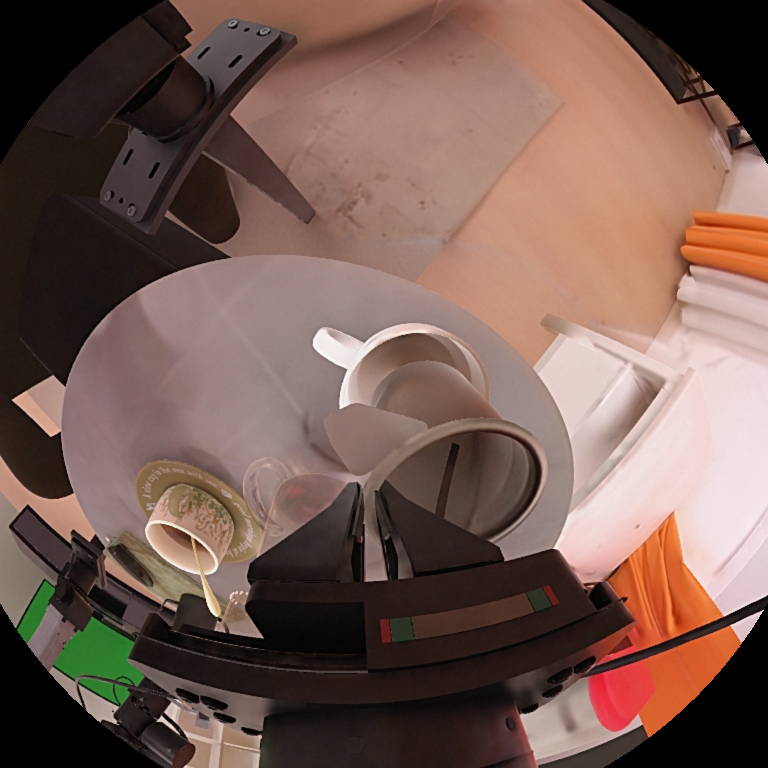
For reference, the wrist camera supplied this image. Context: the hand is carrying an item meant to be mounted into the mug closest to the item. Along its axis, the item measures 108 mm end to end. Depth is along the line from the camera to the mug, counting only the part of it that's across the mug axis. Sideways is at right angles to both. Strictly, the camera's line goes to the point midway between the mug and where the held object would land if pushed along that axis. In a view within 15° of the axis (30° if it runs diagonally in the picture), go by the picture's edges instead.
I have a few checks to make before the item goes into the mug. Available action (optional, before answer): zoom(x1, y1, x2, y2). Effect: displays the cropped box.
zoom(300, 300, 600, 600)
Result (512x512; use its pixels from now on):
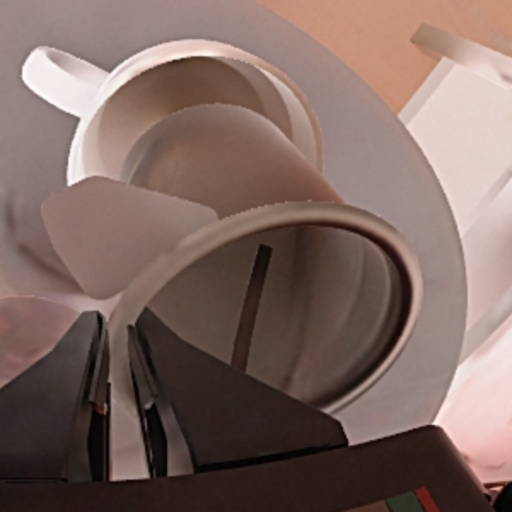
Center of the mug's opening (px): (201, 179)
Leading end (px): (209, 192)
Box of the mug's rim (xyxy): [75, 56, 317, 280]
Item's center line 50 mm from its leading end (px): (241, 270)
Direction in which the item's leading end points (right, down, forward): [-0.08, -0.39, 0.92]
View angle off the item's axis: 31°
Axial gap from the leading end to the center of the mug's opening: 0.36 cm
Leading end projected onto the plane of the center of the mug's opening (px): (207, 187)
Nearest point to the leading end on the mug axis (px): (203, 183)
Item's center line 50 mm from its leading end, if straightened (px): (241, 268)

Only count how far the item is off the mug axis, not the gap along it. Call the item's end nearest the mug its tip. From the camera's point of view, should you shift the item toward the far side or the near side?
The near side

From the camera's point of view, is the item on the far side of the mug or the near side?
The far side
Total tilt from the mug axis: 1°
